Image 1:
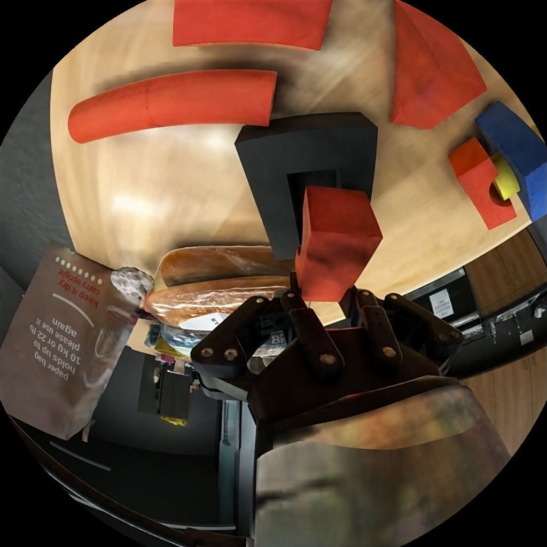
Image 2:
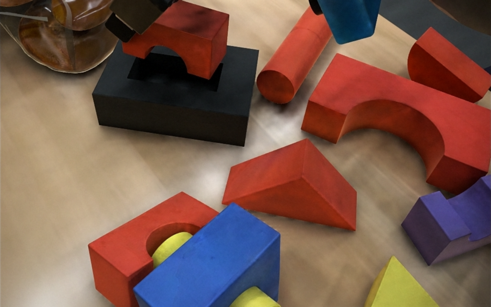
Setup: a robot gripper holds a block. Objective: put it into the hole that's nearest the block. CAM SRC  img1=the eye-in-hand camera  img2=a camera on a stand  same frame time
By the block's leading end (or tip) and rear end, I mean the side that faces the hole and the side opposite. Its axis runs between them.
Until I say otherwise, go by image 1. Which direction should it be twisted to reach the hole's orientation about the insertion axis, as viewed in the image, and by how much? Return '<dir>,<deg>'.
counterclockwise,12
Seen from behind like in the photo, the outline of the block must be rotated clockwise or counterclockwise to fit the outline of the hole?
counterclockwise
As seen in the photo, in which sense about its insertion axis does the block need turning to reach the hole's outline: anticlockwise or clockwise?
anticlockwise
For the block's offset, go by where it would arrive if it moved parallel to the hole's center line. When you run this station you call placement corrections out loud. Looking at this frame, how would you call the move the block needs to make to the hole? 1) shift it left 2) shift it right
1
